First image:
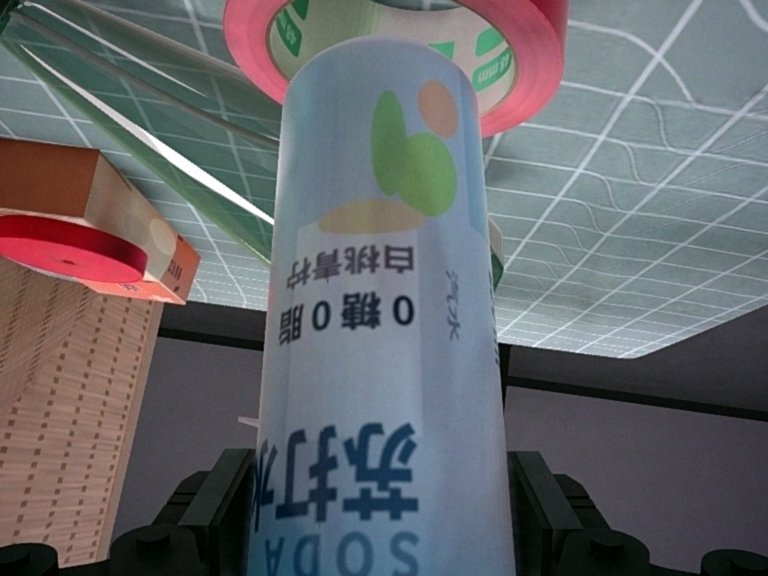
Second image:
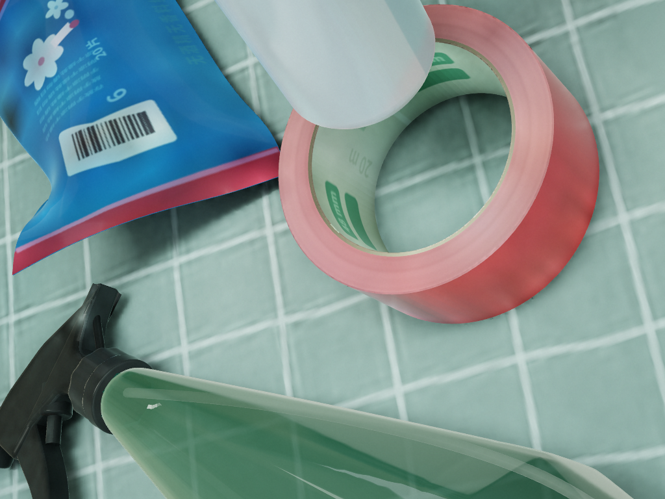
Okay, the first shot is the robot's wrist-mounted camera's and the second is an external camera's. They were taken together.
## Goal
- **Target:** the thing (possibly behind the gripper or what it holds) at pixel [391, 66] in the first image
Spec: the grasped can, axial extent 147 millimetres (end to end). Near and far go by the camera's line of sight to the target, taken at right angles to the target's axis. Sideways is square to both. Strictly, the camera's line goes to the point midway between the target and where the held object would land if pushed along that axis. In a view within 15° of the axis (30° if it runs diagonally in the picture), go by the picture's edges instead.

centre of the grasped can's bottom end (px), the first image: (380, 93)
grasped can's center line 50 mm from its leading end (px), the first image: (380, 256)
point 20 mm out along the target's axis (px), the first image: (381, 126)
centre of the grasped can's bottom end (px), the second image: (367, 74)
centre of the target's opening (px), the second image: (406, 145)
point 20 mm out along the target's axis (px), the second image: (378, 124)
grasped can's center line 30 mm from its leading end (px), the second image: (330, 15)
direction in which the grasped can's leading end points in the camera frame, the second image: [0.40, 0.48, 0.78]
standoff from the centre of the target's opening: 19.9 mm
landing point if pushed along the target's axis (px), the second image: (395, 97)
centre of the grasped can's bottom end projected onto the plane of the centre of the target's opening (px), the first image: (391, 29)
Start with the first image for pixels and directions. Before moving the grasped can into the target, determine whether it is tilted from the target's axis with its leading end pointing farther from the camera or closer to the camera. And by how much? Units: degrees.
farther, 12 degrees
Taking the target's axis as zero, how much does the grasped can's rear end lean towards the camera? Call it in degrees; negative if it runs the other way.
+12
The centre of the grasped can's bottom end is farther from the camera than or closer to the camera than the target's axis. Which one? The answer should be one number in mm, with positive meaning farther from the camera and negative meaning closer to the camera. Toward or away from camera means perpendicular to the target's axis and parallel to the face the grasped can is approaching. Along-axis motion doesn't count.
-18.6
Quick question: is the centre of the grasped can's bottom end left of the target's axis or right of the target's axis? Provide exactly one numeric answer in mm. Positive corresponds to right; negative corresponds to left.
-1.7
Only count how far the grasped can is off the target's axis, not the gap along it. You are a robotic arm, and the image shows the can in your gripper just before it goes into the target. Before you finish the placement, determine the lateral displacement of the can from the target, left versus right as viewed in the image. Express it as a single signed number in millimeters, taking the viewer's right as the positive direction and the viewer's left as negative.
-1.7 mm
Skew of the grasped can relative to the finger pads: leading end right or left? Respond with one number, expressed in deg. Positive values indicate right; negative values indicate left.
-1
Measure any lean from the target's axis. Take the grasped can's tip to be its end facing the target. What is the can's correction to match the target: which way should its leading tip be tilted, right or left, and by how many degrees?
Right, 7 degrees
